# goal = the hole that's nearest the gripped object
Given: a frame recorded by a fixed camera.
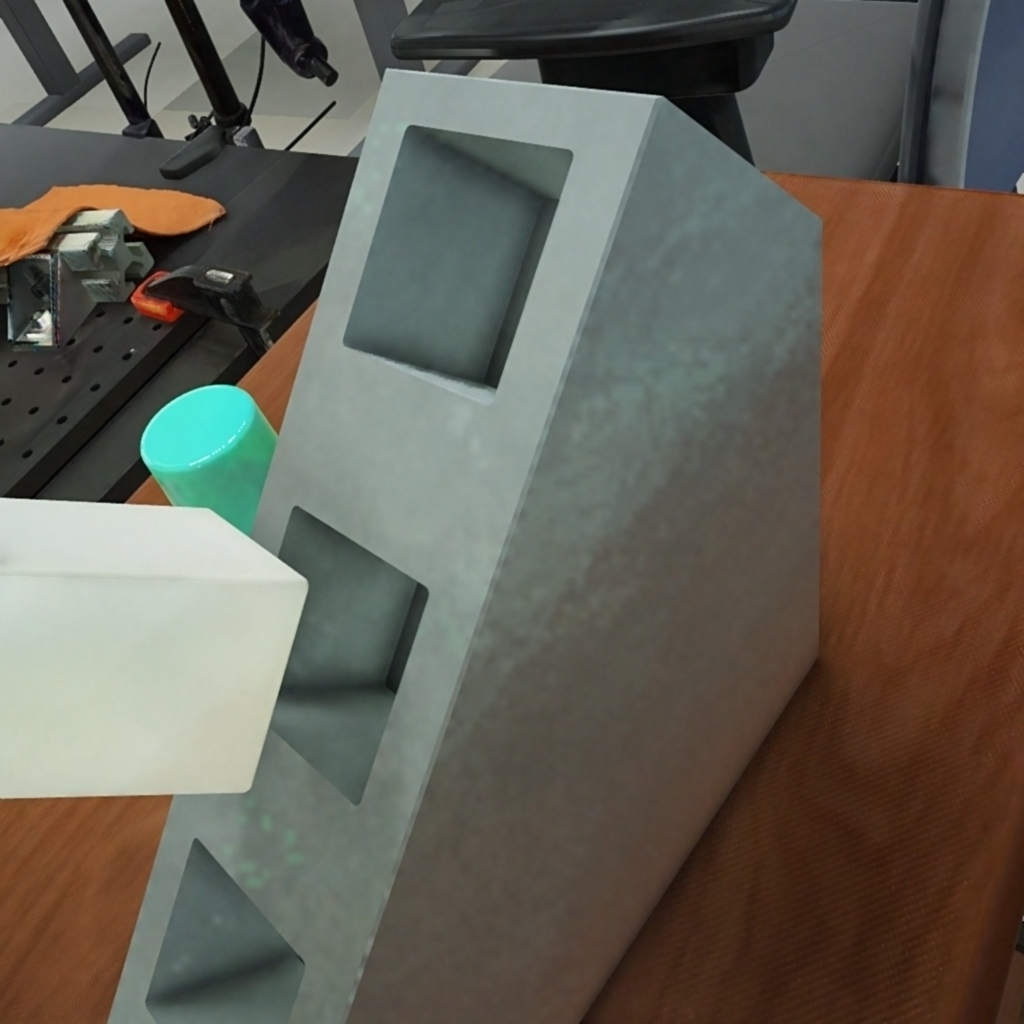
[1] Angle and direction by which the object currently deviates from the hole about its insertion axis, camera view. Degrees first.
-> 1.7° counterclockwise
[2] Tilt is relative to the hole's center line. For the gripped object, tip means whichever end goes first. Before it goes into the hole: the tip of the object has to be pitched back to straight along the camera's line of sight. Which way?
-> Away from the lens
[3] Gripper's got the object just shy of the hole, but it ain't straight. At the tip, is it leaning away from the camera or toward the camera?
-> Toward
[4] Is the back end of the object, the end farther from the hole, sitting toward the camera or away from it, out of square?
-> Away from it
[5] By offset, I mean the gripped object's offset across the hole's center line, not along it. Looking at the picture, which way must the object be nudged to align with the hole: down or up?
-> Down
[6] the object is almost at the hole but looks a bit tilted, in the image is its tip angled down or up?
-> its tip is angled down.
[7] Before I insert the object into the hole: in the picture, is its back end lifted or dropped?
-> Lifted
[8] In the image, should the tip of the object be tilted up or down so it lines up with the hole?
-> up
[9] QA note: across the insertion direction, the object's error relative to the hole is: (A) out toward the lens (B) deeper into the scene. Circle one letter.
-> B
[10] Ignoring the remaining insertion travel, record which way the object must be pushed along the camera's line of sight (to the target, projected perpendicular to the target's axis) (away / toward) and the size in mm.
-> Toward, 2 mm
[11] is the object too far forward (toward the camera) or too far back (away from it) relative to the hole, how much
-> too far back, 2 mm
